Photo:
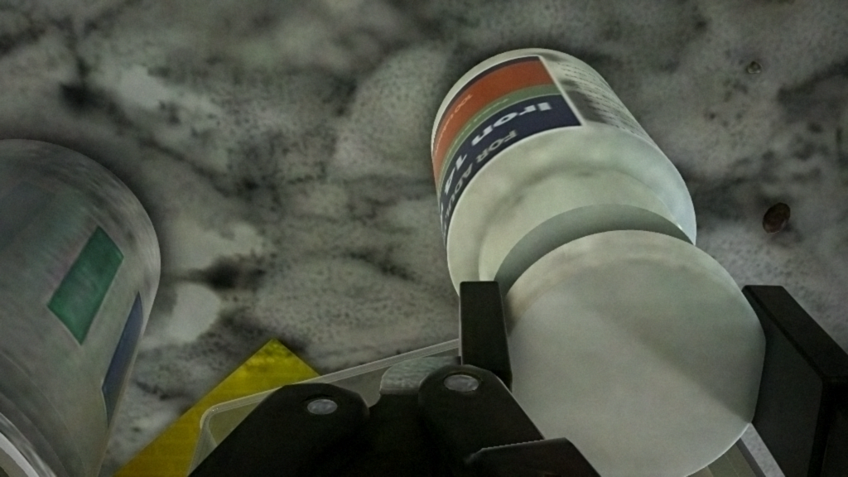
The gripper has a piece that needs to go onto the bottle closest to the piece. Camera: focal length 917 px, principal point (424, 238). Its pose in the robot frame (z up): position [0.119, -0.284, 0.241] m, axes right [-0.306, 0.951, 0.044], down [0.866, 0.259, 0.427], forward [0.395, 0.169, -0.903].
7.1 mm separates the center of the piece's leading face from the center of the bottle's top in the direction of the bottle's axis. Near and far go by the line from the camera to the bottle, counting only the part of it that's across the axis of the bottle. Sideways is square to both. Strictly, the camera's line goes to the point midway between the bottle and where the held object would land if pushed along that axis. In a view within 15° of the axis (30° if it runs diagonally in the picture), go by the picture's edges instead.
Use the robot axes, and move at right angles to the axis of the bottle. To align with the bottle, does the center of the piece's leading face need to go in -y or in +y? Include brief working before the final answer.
Move right ≈ -0.3 mm, along [-0.68, 0.73, 0.00]
Move away from the camera ≈ -5.6 mm, along [0.73, 0.68, 0.00]
y: -0.3 × 0.73 + -5.6 × 0.68 = -4.0 mm
=> -y
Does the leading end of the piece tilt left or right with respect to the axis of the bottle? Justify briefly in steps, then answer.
Leading end at (619, 348)
10 mm back along its center line: (628, 378)
If it were straight, that would be at (632, 380)
The difference has a component of 3.1 px left
At about 5.95 px/mm, that's 3.1 / 5.95 = 0.5 mm
Its rear end leans asin(0.5 / 10) = 3° that way, so its leading end points right
=> Right
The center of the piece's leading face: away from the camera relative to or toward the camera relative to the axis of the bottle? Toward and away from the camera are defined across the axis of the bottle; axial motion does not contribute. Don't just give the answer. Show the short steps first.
Leading end at (619, 348), bottle at (598, 305)
Gap along the axis ≈ 7.1 mm
Pushed straight on, it lands at (610, 328)
Its miss has a component of 25.8 px away from the camera
Scale that way ≈ 4.58 px/mm
Offset = 25.8 / 4.58 = 5.6 mm
=> Away
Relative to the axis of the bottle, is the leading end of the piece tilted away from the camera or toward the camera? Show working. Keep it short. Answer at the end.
If it were straight, the piece would be seen about 35° from end-on
It's seen about 31° from end-on
Its rear end leans 35 - 31 = 4° toward the camera, so its leading end points away from the camera
=> Away
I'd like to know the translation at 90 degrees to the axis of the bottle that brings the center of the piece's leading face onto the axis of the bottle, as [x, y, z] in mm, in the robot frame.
[-3.9, -4.1, 0.0]
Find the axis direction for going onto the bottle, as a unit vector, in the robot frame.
[0.00, 0.00, -1.00]
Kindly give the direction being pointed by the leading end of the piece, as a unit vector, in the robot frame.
[0.01, 0.08, -1.00]
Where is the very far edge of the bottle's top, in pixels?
(634, 388)
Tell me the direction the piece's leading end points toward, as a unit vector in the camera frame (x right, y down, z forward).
[0.03, -0.39, 0.92]
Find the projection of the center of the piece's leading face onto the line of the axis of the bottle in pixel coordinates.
(606, 325)
